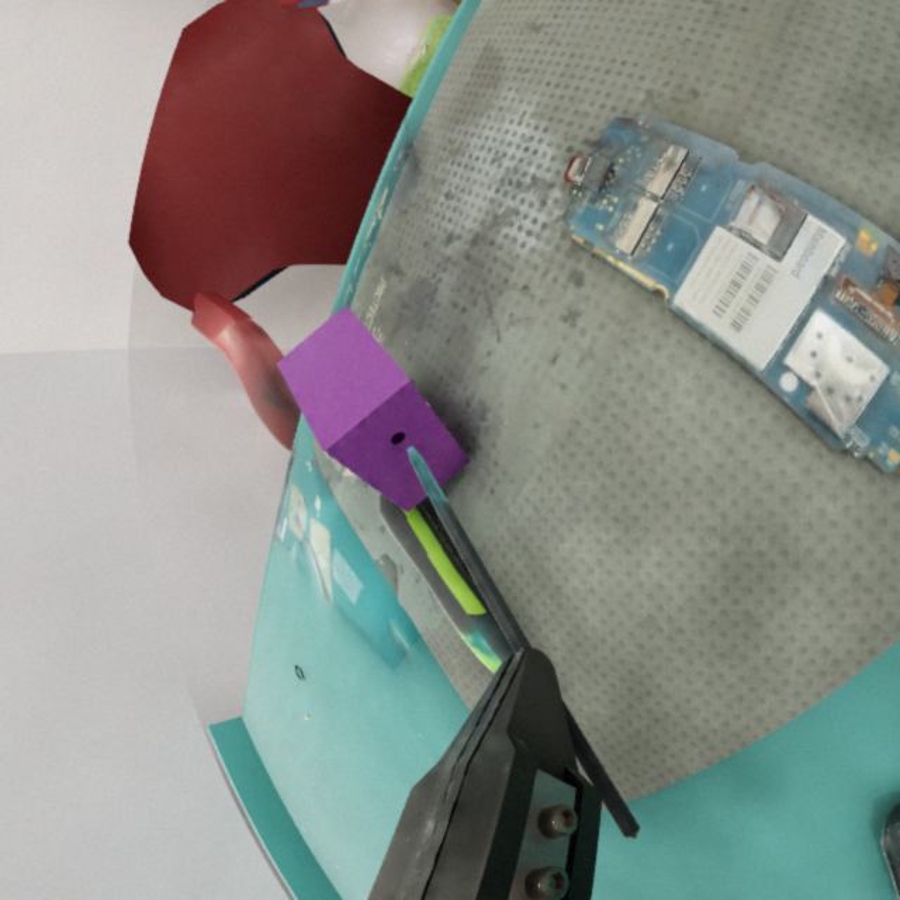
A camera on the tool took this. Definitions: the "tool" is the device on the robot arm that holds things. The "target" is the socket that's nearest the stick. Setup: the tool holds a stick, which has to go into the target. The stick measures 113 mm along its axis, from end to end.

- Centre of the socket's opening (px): [398, 438]
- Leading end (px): [410, 449]
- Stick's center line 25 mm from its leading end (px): [450, 521]
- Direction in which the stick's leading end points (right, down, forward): [-0.44, -0.72, 0.54]
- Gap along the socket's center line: 10 mm
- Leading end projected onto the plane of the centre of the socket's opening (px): [393, 426]
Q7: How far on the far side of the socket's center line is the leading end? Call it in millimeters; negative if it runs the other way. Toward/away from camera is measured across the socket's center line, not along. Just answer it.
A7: -6
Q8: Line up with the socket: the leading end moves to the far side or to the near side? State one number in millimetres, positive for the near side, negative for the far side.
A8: -6
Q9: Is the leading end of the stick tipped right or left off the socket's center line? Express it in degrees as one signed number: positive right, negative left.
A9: 6.5
